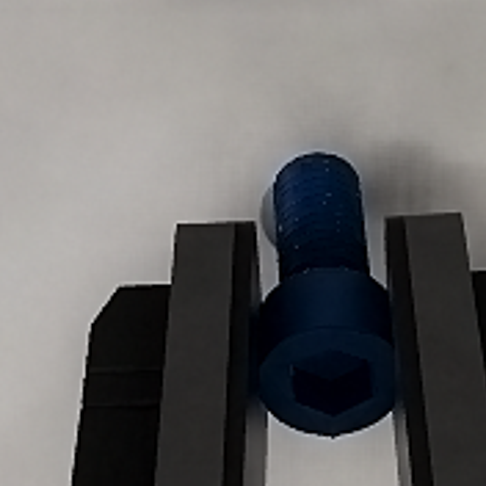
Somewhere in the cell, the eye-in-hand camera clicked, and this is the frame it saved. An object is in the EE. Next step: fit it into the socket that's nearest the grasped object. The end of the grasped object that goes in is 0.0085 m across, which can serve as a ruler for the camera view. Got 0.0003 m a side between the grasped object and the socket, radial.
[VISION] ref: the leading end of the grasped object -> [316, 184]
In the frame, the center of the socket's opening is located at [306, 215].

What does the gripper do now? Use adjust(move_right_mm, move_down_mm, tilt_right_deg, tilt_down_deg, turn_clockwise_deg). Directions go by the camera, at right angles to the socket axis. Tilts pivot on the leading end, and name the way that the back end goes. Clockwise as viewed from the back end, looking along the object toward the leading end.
adjust(-2.3, 4.4, -12, -26, 0)
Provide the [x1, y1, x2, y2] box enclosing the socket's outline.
[261, 170, 350, 259]
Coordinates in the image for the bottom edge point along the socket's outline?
[306, 260]
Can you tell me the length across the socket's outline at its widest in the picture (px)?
91 px
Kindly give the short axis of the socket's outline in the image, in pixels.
87 px
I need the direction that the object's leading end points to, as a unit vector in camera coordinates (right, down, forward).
[-0.10, -0.60, 0.80]
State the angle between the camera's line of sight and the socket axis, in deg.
16°
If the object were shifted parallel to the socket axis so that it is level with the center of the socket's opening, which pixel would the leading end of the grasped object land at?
[328, 172]
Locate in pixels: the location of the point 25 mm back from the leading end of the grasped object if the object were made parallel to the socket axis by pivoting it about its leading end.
[260, 239]
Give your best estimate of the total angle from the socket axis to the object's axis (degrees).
29°
